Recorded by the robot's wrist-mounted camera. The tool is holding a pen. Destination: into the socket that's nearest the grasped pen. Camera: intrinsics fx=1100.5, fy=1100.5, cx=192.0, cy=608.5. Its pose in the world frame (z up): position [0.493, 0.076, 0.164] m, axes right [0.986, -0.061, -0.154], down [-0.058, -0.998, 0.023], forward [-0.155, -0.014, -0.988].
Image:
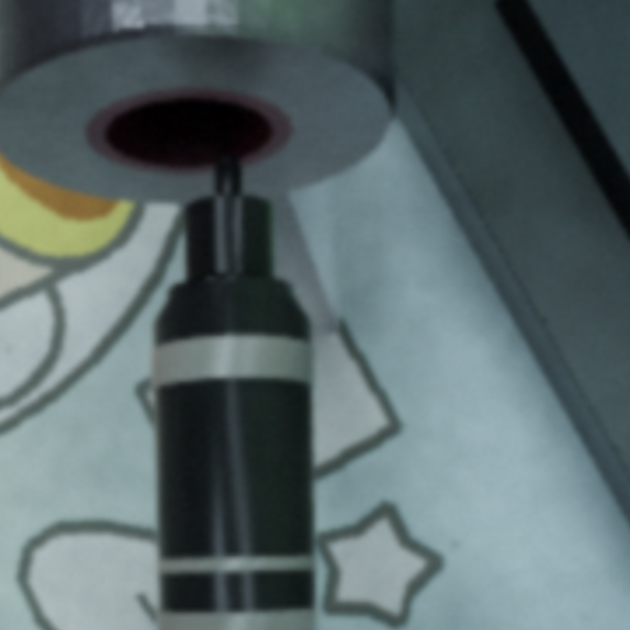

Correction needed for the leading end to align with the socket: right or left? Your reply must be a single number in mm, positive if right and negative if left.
-3.0
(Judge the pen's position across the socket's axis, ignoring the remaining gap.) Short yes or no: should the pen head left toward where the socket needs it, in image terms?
Yes
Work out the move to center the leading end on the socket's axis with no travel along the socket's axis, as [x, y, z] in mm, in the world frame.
[-3.4, 0.1, -2.6]
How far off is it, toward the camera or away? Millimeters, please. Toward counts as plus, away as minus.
+3.0 mm
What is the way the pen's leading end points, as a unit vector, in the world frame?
[0.04, 1.00, 0.02]
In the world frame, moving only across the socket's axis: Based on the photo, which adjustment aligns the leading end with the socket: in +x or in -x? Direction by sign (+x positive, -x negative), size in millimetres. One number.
-3.4
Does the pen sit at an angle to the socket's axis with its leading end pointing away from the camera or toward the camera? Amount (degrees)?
1° toward
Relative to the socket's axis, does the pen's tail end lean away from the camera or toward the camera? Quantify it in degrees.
1° away
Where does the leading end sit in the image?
(227, 154)
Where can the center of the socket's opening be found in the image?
(188, 135)
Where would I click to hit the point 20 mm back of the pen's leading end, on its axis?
(233, 415)
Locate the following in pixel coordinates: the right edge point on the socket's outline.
(273, 132)
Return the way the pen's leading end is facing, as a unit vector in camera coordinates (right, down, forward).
[-0.02, -1.00, -0.04]
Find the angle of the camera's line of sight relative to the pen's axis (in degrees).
70
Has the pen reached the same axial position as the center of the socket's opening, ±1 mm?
No
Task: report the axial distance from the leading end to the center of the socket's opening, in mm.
2.8
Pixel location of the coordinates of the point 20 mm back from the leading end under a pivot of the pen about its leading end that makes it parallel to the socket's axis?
(232, 414)
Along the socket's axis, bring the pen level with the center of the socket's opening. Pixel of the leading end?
(226, 117)
